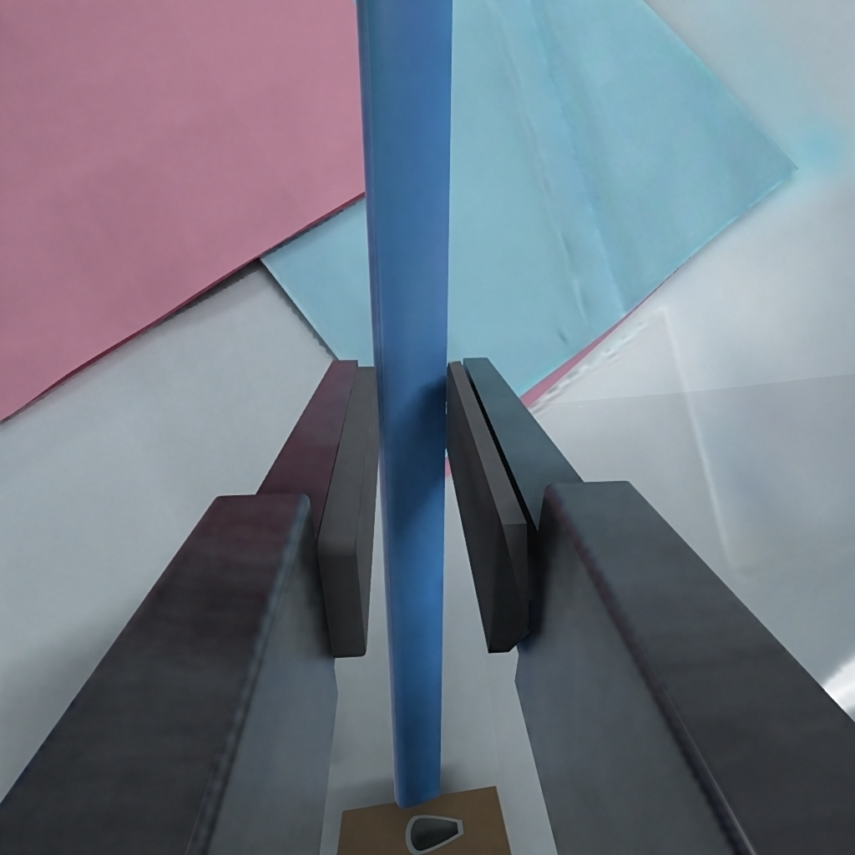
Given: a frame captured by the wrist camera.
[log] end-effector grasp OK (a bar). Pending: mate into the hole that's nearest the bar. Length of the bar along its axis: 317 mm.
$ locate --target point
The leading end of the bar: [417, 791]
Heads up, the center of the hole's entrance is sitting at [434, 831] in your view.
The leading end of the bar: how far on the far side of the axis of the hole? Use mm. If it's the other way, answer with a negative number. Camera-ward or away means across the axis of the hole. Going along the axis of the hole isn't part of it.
-8.0
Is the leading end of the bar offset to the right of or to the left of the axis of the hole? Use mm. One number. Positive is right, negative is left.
-3.4
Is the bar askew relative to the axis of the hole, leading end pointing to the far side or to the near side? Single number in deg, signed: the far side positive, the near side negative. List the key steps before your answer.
Leading end at [417, 791]
50 mm back along its center line: [415, 667]
If it were straight, that would be at [394, 635]
The difference has a component of 30.1 px to the near side
At about 2.5 px/mm, that's 30.1 / 2.5 = 12.0 mm
Its back end leans asin(12.0 / 50) = 14° that way, so its leading end points to the far side
Answer: 14
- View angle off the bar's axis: 28°
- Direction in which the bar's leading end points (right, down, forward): [0.00, 0.93, 0.38]
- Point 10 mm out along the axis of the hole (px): [430, 805]
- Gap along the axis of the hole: 24.9 mm
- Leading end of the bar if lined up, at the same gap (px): [424, 764]
